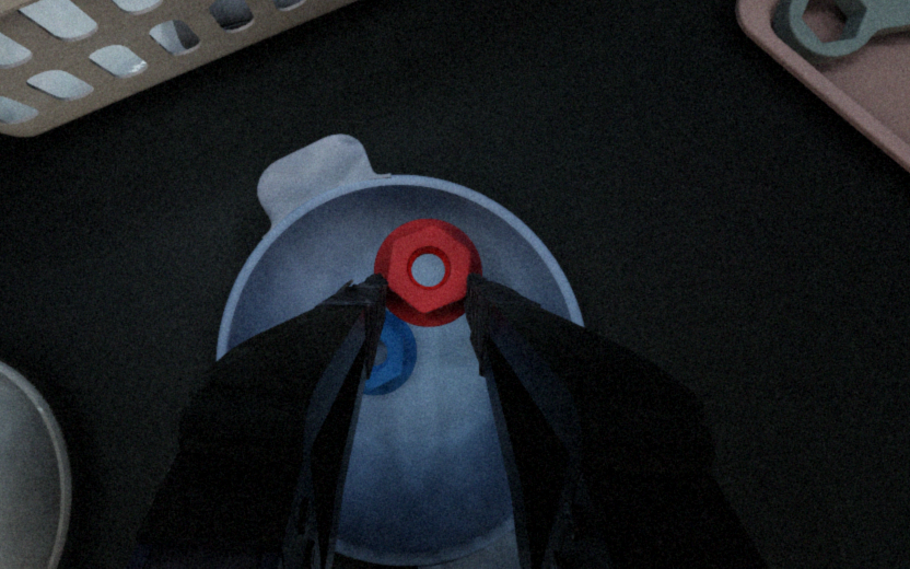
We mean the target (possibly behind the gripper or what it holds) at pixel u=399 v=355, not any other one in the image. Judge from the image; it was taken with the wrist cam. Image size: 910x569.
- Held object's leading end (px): (427, 271)
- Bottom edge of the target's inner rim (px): (400, 553)
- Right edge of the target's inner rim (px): (579, 355)
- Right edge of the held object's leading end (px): (481, 271)
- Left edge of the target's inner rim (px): (225, 354)
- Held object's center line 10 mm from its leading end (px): (428, 268)

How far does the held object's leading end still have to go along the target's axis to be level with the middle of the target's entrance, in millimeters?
Hard to tell from nearly end-on: probably 0 to 6 mm. A side view would settle it.
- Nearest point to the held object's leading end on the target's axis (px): (399, 355)
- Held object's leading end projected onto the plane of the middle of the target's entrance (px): (427, 272)

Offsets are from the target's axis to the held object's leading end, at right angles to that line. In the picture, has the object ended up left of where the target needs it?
No

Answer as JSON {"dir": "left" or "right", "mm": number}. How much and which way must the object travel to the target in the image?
{"dir": "left", "mm": 9}

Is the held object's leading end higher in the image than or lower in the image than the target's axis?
Higher
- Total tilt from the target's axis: 1°
